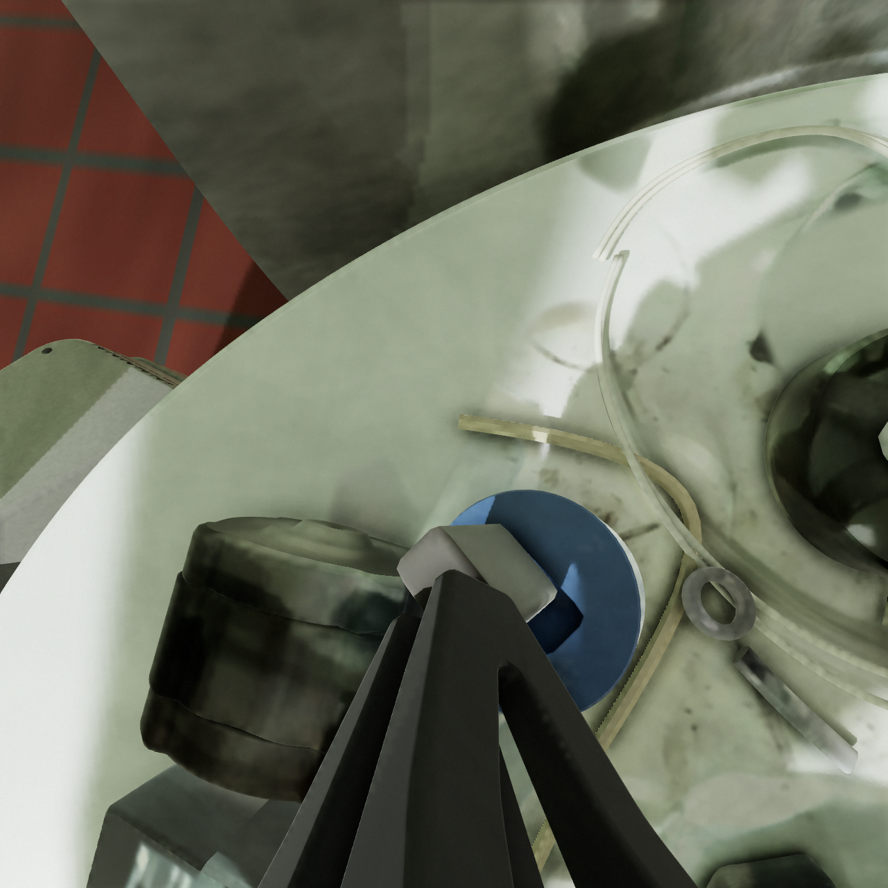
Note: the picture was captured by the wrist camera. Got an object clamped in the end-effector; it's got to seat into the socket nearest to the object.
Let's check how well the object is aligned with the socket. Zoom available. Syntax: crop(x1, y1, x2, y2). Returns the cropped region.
crop(360, 400, 670, 710)
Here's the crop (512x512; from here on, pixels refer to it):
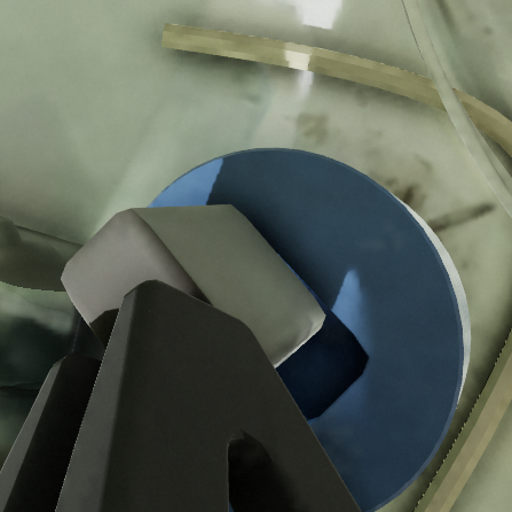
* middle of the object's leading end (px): (250, 284)
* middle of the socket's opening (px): (267, 327)
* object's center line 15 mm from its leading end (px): (215, 296)
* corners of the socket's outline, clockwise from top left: (246, 220), (377, 359), (290, 445), (169, 299)
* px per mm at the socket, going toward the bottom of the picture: 7.2
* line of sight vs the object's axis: 18.7°
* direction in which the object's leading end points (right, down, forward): [0.43, 0.14, 0.89]
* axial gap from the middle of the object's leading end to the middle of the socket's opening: 1.9 mm
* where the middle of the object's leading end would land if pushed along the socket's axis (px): (253, 284)
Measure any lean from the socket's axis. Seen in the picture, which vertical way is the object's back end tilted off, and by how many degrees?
Down, 4.8°
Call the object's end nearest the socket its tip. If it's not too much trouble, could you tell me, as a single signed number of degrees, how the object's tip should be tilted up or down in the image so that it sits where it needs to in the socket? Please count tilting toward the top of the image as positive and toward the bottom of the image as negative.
-4.8°
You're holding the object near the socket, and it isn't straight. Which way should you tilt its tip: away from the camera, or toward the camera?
away
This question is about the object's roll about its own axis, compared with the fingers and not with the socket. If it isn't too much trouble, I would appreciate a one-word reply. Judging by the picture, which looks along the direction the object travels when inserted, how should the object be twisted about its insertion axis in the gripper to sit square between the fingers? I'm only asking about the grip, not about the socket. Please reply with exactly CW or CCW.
CW
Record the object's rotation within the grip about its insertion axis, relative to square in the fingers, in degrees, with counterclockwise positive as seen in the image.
+9.6°
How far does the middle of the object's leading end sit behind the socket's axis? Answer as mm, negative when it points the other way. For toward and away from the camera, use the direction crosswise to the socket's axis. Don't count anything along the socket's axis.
0.9
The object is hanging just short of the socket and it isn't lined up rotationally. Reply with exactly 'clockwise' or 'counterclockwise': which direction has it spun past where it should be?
clockwise
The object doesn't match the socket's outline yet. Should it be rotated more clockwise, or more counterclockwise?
It should be rotated more counterclockwise.
